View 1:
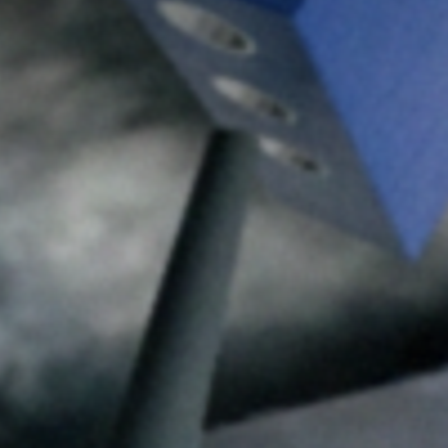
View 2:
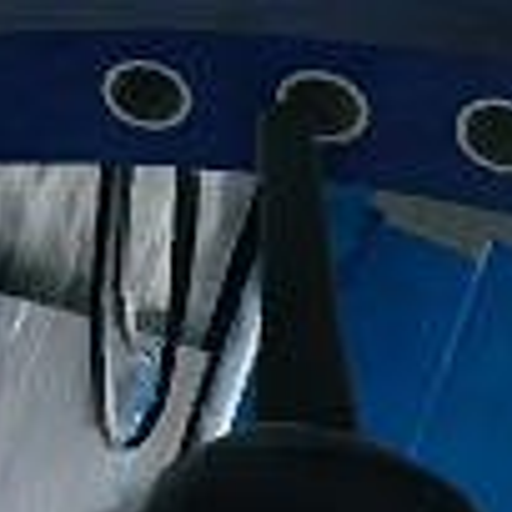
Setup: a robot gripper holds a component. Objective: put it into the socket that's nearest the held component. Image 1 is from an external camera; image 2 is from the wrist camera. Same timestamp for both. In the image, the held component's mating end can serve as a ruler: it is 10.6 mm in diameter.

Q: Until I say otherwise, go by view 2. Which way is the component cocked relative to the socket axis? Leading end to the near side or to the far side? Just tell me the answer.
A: Near side

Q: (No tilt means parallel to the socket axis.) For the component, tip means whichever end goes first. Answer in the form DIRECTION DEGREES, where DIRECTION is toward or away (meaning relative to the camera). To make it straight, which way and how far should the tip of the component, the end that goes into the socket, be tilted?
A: away 14

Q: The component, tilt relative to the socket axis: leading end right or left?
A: Left

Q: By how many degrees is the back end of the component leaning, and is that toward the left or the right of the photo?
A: 18°, toward the right.

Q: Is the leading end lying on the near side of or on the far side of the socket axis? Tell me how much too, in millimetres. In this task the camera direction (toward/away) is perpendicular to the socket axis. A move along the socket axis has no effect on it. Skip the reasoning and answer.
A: 1 mm to the far side
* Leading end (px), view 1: (235, 141)
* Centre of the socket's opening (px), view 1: (252, 99)
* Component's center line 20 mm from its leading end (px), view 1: (202, 261)
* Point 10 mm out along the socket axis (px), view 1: (216, 159)
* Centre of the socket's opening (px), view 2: (321, 107)
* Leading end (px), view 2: (285, 115)
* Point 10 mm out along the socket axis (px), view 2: (310, 135)
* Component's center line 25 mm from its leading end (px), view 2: (295, 236)
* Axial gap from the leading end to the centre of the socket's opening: 6 mm
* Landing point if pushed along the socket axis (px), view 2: (292, 100)
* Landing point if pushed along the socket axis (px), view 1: (254, 108)
